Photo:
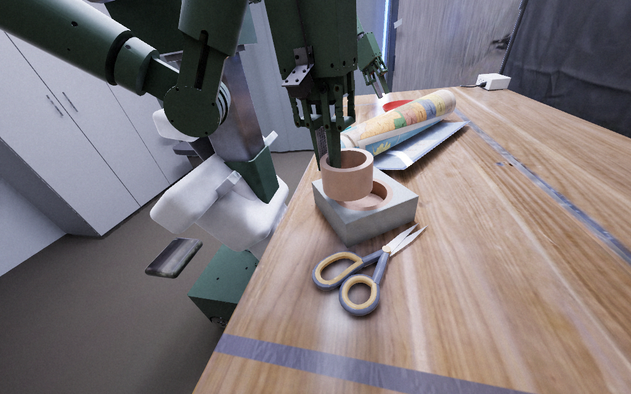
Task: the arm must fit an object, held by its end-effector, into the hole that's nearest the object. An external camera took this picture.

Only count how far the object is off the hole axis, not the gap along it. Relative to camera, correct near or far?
Far
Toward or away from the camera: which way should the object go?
Away from the camera
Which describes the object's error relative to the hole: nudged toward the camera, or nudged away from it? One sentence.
It's nudged toward the camera.
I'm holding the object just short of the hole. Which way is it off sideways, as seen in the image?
Left.
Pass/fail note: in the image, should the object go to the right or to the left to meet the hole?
To the right
